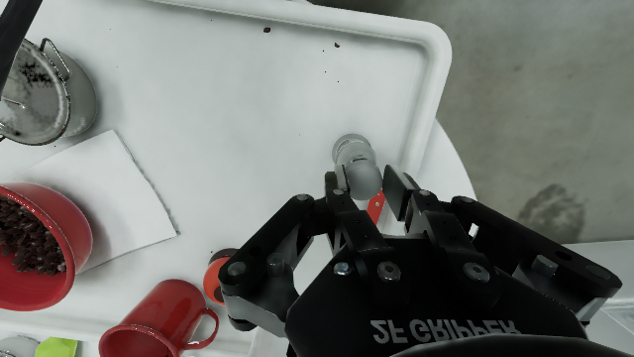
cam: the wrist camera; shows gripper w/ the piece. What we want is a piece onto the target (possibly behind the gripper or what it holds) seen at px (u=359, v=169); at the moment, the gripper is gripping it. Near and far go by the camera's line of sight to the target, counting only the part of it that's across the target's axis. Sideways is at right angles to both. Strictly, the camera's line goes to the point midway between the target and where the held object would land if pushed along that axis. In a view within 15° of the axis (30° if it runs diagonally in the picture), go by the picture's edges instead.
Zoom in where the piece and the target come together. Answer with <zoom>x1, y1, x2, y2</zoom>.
<zoom>310, 120, 410, 220</zoom>
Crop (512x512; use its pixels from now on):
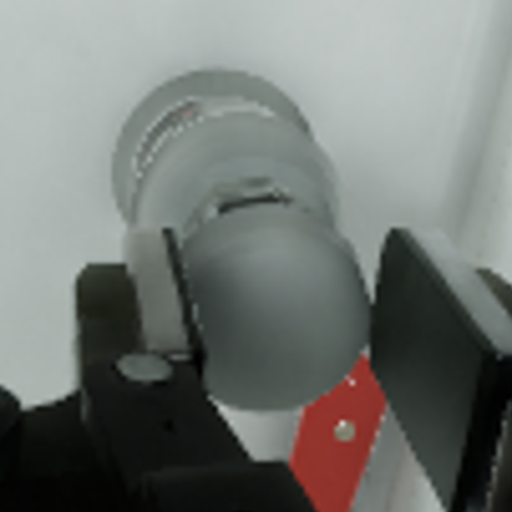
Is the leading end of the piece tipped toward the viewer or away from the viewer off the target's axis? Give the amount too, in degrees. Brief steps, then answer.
If it were straight, the piece would be seen about 20° from end-on
It's seen about 26° from end-on
Its rear end leans 26 - 20 = 6° away from the viewer, so its leading end points toward the viewer
Final answer: 6° toward
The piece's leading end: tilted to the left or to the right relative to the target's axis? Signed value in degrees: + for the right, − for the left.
0
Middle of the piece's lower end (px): (260, 303)
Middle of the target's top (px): (254, 254)
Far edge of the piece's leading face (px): (299, 385)
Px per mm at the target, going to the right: 6.1
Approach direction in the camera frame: [0.04, -0.31, 0.95]
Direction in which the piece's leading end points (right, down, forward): [-0.02, -0.39, 0.92]
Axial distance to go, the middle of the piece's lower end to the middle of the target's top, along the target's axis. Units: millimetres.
Unclear at this size: roughly 28 to 50 mm. A closer look would help.
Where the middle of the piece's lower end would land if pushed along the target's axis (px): (235, 246)
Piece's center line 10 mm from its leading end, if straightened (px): (270, 326)
